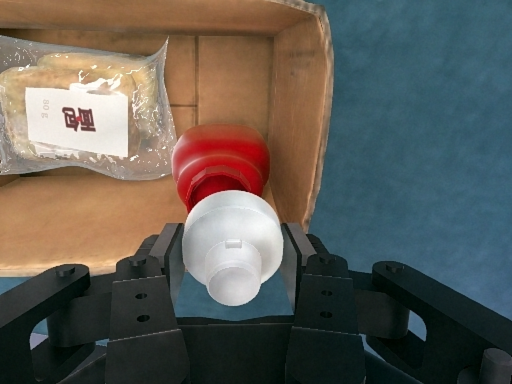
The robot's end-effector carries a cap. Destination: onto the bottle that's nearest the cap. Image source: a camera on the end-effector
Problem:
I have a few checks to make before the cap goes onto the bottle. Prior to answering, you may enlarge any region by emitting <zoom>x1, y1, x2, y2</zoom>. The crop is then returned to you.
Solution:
<zoom>140, 100, 340, 300</zoom>
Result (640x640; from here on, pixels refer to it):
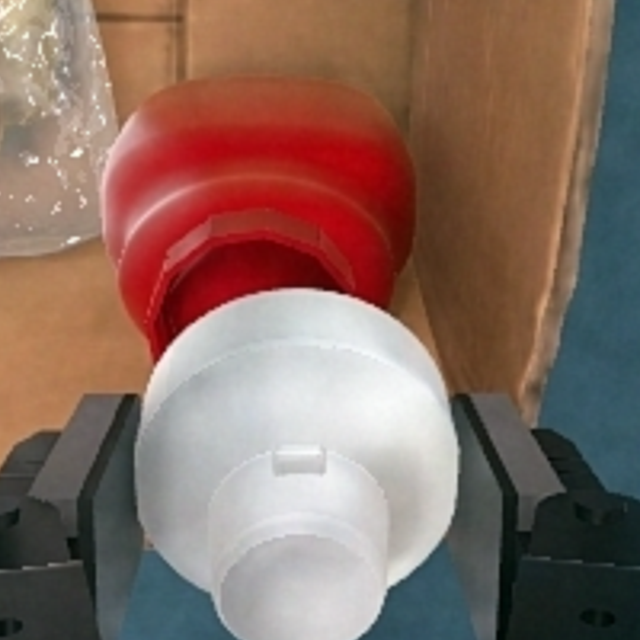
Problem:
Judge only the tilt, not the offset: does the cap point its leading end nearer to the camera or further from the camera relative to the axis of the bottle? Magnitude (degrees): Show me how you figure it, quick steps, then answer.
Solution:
If it were straight, the cap would be seen about 26° from end-on
It's seen about 33° from end-on
Its rear end leans 33 - 26 = 7° further from the camera, so its leading end points nearer to the camera
=> Nearer, 7 degrees
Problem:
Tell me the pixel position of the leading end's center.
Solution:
(297, 423)
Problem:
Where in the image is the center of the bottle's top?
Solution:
(255, 334)
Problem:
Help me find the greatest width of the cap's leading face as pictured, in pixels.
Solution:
305 px
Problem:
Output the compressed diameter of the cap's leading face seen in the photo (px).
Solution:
256 px
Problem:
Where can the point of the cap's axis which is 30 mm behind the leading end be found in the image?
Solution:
(299, 566)
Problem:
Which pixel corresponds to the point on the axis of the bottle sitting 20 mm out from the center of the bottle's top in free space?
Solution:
(253, 383)
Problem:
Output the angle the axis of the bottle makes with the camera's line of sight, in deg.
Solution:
21 degrees
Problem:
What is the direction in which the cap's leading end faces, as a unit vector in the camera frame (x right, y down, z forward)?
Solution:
[-0.06, -0.45, 0.89]
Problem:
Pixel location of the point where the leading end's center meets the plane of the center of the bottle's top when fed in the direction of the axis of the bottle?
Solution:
(293, 330)
